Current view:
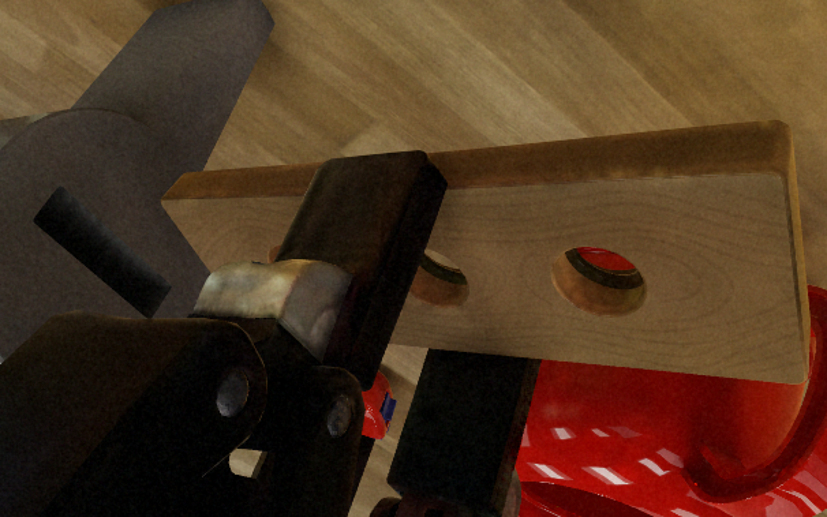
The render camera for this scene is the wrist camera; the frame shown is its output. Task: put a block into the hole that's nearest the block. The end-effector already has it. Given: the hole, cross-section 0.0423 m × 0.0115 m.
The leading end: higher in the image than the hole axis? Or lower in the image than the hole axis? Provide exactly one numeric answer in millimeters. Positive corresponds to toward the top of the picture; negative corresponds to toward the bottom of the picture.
1
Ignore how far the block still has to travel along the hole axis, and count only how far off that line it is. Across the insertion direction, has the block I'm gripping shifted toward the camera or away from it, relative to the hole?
It has shifted away from the camera.
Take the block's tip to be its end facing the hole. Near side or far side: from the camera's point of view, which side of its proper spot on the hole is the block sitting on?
Far side
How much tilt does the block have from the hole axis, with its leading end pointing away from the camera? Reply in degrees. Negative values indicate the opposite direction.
1
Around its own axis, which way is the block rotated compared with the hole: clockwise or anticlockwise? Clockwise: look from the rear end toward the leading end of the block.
Clockwise
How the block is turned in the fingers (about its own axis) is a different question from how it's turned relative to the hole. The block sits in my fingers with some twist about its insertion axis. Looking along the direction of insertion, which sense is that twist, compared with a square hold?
Clockwise
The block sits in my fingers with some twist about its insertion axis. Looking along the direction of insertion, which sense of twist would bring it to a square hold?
Counterclockwise
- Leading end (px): (215, 255)
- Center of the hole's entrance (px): (108, 256)
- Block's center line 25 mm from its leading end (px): (300, 256)
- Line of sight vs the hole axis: 37°
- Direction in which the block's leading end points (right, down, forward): [-0.80, -0.02, 0.60]
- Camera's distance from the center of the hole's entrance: 20.6 cm
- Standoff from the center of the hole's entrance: 33 mm
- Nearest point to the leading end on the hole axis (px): (202, 258)
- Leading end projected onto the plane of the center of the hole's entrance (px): (122, 254)
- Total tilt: 1°
